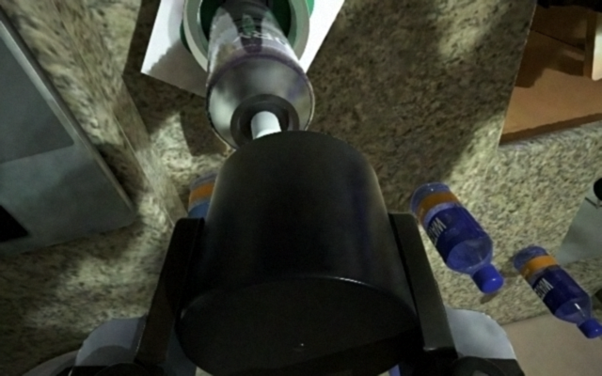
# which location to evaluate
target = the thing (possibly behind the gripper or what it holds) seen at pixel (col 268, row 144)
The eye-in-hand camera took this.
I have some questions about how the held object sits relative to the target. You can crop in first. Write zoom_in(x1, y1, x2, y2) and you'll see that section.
zoom_in(130, 30, 410, 310)
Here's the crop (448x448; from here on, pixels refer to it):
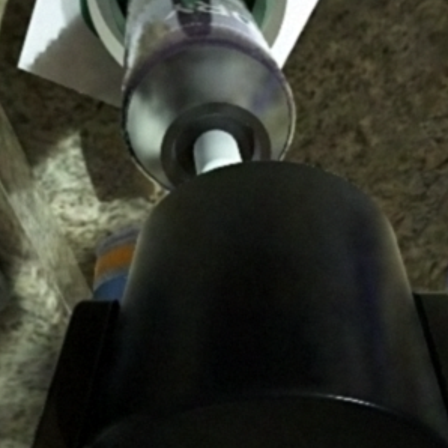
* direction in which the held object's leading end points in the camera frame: [-0.02, -0.65, 0.76]
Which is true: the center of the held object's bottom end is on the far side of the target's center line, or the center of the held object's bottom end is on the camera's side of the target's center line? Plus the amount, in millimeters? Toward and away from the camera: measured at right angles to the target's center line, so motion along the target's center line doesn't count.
camera's side, 1.0 mm
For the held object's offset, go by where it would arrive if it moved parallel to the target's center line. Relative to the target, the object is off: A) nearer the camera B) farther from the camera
A
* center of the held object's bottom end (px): [267, 271]
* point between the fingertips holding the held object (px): [267, 318]
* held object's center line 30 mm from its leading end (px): [268, 401]
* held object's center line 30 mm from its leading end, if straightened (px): [299, 394]
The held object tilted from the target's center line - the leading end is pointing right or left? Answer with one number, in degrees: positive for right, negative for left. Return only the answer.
10
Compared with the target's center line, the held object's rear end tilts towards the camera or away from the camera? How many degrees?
away, 1 degree
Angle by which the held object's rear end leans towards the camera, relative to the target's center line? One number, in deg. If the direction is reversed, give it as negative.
-1
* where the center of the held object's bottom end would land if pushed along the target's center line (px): [241, 174]
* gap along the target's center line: 37.8 mm
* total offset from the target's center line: 5.2 mm
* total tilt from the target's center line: 10 degrees
